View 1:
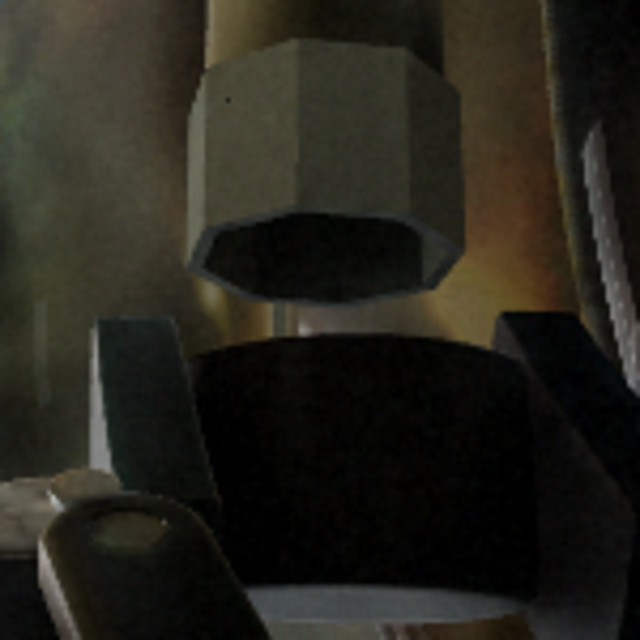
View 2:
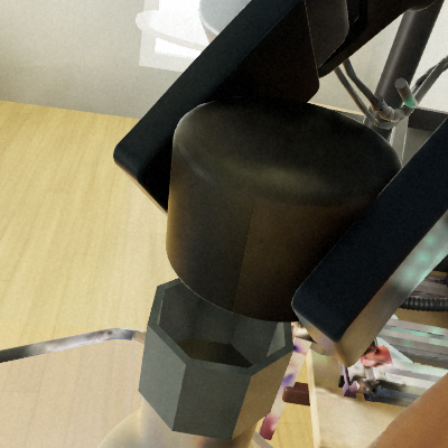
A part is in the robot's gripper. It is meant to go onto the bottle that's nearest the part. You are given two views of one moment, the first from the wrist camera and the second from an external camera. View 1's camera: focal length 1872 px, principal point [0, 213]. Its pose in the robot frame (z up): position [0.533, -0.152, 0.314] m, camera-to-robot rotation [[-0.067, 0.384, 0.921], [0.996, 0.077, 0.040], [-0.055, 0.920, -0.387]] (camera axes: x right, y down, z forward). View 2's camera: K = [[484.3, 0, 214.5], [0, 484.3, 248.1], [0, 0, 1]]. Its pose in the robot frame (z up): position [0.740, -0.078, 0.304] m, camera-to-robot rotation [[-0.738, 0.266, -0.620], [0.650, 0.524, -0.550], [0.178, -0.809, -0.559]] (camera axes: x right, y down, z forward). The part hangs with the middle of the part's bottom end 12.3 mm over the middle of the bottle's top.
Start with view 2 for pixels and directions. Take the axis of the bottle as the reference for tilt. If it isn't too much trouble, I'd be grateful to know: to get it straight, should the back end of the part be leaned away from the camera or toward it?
Away

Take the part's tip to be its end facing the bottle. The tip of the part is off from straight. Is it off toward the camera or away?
away

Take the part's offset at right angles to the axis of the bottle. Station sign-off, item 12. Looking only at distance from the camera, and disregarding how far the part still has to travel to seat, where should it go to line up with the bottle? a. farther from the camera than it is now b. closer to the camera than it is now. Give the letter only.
b

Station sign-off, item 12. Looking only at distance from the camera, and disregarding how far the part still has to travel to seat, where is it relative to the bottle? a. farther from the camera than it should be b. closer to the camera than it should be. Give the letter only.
a

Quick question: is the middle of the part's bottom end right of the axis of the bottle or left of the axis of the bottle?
Right

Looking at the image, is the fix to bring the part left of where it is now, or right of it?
The fix is to bring it left.

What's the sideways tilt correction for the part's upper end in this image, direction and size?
Right, 2°

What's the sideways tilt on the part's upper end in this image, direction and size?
Left, 2°

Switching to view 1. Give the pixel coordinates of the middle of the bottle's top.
[321, 261]

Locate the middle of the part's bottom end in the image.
[348, 374]

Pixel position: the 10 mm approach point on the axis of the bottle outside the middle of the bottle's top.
[322, 365]

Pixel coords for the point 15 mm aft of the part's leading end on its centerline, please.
[351, 547]

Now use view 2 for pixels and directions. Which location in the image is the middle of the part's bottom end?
[263, 252]

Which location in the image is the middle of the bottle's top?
[221, 315]

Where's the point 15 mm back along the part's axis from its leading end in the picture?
[283, 170]

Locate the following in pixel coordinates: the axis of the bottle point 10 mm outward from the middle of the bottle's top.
[233, 269]

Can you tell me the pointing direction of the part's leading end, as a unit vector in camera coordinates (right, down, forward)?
[-0.13, 0.77, 0.63]

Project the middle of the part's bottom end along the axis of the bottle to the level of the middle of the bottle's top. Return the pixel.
[246, 309]

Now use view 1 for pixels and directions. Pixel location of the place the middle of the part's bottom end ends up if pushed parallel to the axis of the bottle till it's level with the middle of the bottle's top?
[345, 243]

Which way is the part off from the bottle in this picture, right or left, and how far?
Right, 2.2 mm

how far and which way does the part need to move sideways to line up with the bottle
2.2 mm left
